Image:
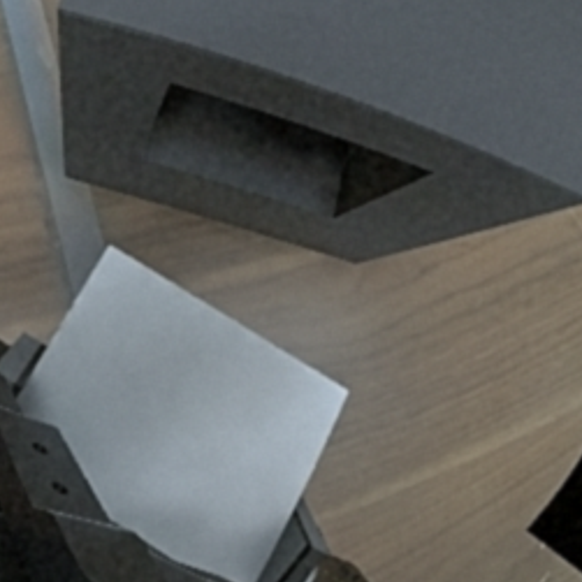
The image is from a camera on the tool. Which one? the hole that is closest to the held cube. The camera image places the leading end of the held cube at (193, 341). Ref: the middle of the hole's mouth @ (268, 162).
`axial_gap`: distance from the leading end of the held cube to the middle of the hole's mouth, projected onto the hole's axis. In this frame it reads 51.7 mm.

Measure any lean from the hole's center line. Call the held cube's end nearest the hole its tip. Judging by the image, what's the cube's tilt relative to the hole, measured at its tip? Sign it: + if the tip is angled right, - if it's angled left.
12°

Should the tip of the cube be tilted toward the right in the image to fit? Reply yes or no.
no

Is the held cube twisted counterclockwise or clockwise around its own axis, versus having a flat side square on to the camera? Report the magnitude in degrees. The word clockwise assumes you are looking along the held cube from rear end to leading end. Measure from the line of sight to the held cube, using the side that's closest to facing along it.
Clockwise, 11°

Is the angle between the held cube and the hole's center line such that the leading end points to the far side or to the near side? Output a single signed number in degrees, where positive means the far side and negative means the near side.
14

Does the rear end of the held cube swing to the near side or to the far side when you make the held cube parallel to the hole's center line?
Far side

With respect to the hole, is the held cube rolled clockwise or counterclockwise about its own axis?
Clockwise

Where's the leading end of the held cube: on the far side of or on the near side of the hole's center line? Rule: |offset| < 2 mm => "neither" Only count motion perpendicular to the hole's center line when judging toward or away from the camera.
Far side

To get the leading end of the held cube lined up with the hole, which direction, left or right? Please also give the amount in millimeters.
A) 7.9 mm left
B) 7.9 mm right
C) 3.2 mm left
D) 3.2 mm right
B

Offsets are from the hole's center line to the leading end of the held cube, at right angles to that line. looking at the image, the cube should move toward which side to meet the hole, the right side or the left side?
the right side
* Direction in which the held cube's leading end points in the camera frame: [0.48, -0.82, 0.30]
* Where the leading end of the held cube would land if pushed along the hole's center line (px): (239, 162)
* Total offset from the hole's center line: 9.8 mm
